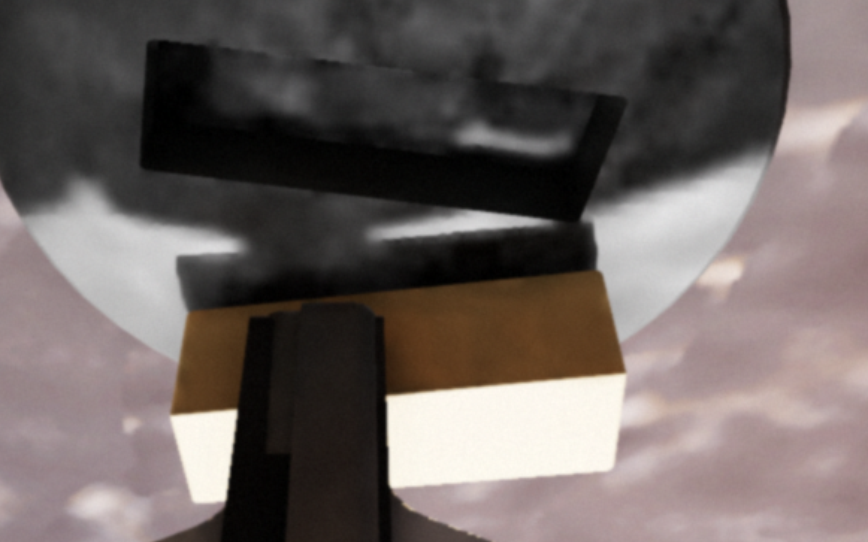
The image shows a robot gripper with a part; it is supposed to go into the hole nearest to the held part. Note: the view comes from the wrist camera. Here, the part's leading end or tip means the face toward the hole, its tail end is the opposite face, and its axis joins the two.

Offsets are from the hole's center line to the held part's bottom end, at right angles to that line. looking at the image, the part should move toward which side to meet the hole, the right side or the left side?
the left side

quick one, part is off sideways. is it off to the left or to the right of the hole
to the right

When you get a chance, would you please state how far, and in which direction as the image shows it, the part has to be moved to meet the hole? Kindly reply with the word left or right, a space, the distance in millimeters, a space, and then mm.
left 2.0 mm

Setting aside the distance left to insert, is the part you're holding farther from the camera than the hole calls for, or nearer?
Farther

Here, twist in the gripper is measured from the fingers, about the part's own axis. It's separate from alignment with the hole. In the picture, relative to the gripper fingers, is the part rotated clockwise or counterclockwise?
It's rotated counterclockwise.

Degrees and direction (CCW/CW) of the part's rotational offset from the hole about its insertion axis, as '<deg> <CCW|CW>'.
14.7 CCW

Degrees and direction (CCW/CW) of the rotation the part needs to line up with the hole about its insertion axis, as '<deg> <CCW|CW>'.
14.7 CW
